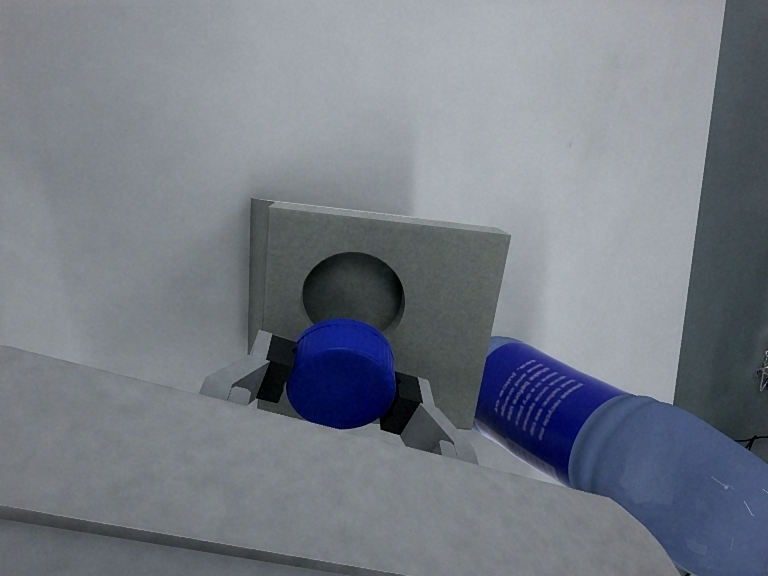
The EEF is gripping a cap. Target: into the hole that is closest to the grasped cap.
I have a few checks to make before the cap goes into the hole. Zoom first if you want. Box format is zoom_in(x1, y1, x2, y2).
zoom_in(200, 180, 450, 430)
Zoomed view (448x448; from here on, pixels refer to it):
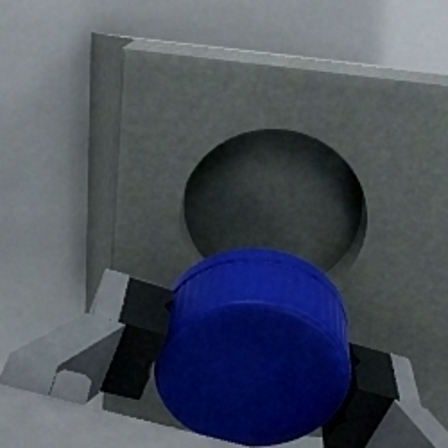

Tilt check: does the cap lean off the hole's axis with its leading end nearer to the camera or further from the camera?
Nearer

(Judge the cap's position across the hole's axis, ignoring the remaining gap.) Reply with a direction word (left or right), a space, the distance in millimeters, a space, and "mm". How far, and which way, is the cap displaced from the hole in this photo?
left 4.3 mm

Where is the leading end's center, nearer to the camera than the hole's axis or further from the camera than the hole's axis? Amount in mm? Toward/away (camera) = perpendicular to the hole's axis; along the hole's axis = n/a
16.9 mm further

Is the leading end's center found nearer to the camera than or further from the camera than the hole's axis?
Further

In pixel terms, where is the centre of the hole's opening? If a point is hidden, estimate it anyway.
(273, 220)

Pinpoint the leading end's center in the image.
(254, 323)

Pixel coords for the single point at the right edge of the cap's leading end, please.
(346, 323)

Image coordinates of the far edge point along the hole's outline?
(273, 307)

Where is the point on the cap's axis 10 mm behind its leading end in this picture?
(253, 354)

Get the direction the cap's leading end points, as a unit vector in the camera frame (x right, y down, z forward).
[-0.06, -0.50, 0.86]

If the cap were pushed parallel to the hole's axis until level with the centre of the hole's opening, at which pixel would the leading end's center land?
(255, 286)
